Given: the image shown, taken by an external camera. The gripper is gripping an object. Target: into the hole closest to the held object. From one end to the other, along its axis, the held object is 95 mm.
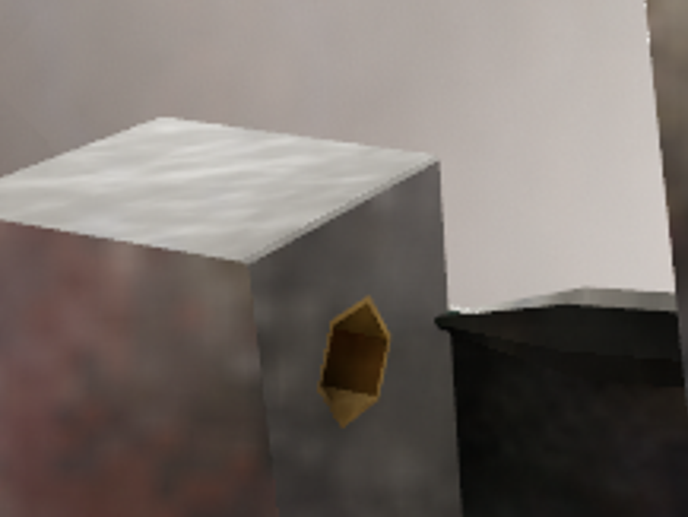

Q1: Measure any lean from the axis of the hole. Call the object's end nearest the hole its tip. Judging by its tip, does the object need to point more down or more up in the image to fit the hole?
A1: up
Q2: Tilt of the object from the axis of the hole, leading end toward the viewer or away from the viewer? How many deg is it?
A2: 2° away
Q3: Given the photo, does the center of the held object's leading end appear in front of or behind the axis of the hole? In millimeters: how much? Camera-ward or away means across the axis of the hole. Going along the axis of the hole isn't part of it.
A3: 1.7 mm behind
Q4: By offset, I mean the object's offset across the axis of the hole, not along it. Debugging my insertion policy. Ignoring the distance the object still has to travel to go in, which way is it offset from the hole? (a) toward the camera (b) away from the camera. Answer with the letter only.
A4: b
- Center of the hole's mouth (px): [355, 361]
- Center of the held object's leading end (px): [436, 320]
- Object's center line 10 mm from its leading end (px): [538, 329]
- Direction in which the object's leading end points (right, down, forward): [-0.94, -0.06, 0.34]
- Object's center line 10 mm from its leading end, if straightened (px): [538, 339]
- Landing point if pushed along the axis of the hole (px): [376, 310]
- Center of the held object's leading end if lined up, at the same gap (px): [415, 373]
